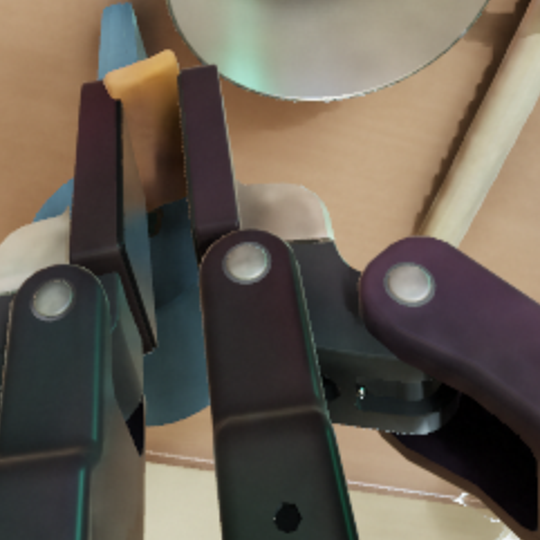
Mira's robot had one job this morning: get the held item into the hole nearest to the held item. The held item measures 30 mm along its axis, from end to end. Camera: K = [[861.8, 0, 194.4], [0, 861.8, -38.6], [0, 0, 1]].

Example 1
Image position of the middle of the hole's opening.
(122, 230)
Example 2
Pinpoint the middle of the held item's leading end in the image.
(168, 200)
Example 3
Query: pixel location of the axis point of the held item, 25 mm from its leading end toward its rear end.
(145, 88)
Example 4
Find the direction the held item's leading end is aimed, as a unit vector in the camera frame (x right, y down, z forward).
[0.13, 0.87, 0.48]
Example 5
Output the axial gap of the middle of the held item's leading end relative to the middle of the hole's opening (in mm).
4.4 mm
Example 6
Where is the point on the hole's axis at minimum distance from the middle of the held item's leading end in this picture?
(116, 214)
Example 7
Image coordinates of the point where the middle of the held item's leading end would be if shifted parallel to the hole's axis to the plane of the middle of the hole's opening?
(173, 216)
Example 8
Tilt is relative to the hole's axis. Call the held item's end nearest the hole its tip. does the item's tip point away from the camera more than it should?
no
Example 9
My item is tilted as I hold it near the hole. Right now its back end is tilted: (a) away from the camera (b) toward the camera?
a
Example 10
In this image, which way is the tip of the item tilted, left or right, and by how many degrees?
Left, 5 degrees
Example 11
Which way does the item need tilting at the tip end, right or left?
Right
